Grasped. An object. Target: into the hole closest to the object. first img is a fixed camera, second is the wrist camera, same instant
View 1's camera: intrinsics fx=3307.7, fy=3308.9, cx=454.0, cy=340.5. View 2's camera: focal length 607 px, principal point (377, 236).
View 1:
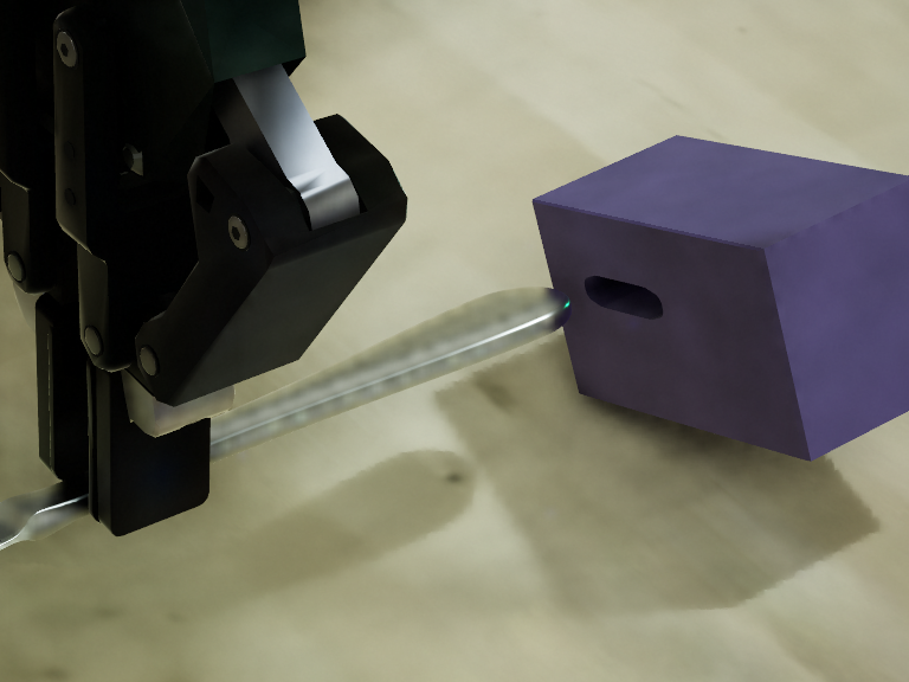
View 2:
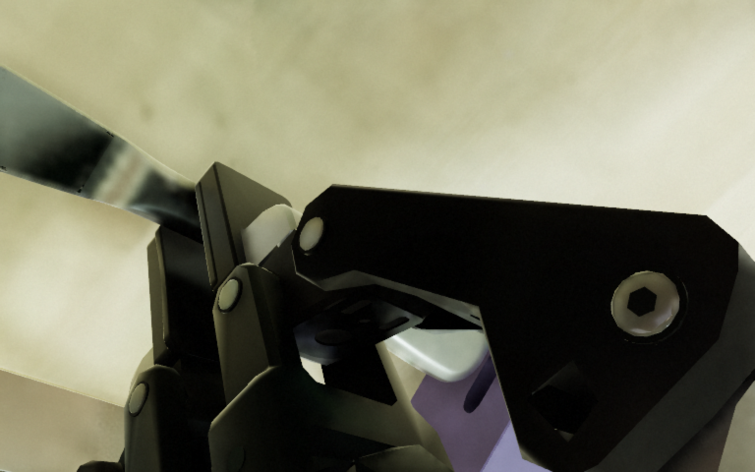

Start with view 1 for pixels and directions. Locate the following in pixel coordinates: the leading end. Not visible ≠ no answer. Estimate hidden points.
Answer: (558, 296)
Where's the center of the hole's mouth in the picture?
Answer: (623, 297)
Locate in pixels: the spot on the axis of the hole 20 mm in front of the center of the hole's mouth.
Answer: (541, 335)
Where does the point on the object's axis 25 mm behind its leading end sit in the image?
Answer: (454, 339)
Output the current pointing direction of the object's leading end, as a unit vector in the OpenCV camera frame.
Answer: [0.81, -0.34, 0.48]
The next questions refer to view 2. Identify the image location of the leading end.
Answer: (481, 355)
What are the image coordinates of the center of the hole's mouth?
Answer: (485, 378)
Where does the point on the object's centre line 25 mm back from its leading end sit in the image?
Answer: (431, 330)
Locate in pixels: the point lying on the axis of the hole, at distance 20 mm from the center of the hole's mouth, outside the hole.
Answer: (446, 359)
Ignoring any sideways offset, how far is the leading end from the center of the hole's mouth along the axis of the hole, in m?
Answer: 0.0105 m
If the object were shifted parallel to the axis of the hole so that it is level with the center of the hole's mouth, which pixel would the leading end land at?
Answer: (501, 366)
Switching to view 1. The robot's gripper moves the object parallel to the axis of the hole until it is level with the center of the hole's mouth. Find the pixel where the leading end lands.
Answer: (600, 277)
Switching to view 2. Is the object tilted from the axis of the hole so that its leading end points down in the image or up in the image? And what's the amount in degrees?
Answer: 1° up
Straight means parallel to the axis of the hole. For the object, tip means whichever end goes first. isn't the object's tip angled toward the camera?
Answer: no
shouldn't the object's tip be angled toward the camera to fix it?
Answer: yes
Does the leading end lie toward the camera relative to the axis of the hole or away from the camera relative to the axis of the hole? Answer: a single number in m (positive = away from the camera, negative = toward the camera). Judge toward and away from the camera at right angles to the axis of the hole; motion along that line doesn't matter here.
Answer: -0.0041
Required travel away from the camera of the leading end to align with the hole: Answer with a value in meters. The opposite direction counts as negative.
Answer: 0.0041
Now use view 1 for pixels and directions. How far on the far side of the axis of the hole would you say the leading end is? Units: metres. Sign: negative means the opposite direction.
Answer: 0.0047
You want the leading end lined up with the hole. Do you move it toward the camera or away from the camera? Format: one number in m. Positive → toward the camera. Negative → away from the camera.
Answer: 0.0047
